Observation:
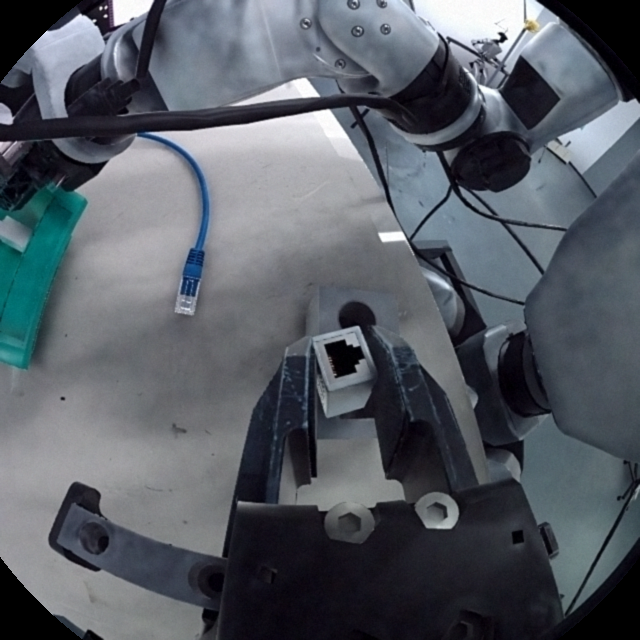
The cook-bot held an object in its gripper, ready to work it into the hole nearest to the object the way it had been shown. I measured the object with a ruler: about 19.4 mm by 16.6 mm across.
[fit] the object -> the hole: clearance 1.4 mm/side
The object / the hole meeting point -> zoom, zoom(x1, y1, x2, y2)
zoom(270, 260, 450, 440)
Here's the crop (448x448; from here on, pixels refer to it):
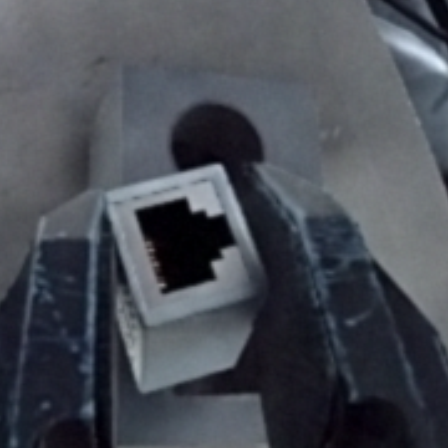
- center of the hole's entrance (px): (223,335)
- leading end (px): (171,328)
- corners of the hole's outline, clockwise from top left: (172,274), (269,277), (273,393), (173,396)
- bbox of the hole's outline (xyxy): [172, 274, 273, 396]
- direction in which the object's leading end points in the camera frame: [0.01, 0.55, 0.84]
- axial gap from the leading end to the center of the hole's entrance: 5.7 mm
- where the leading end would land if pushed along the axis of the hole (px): (162,331)
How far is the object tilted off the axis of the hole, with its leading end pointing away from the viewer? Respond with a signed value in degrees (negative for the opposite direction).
9
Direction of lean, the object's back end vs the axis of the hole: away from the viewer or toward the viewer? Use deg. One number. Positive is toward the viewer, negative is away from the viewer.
9
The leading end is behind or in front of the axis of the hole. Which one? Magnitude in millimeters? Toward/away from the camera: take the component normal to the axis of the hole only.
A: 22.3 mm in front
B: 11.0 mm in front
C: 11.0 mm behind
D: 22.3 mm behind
B
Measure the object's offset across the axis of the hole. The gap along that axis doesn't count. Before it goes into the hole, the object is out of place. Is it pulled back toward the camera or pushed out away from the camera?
Pulled back
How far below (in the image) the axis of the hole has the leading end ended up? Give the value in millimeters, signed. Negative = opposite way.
-3.7
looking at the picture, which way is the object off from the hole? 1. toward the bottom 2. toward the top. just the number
2
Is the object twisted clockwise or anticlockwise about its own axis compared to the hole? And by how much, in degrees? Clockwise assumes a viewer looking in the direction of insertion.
15° anticlockwise
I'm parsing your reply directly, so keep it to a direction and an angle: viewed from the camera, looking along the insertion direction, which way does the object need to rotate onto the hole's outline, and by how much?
clockwise 15°
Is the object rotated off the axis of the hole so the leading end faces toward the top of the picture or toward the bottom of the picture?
down
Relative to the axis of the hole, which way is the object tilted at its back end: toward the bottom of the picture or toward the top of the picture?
up
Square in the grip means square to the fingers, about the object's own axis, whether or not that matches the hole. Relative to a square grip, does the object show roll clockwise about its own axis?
no
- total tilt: 18°
